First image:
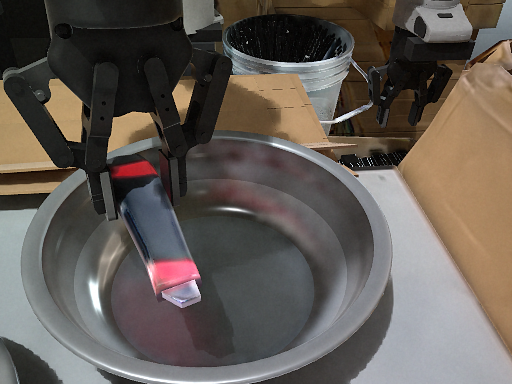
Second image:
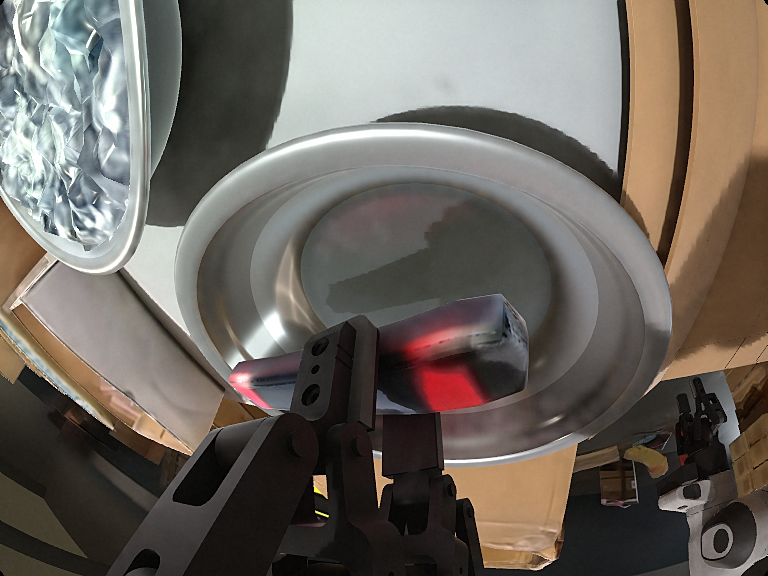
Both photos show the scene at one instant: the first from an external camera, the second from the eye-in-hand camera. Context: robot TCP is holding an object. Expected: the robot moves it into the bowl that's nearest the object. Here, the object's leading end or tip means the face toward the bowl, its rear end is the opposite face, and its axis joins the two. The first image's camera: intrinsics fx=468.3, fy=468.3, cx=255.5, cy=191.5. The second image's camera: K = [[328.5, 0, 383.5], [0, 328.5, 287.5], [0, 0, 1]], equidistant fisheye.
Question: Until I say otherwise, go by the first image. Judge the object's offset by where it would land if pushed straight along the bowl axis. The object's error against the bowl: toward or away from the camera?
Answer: Toward
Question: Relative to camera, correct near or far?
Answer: Far
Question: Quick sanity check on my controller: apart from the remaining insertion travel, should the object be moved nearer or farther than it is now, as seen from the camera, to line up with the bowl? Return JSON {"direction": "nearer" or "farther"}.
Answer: {"direction": "farther"}
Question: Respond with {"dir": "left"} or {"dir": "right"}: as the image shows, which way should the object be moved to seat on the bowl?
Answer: {"dir": "right"}
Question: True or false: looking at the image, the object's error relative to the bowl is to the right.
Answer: False
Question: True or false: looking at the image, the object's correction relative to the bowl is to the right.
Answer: True
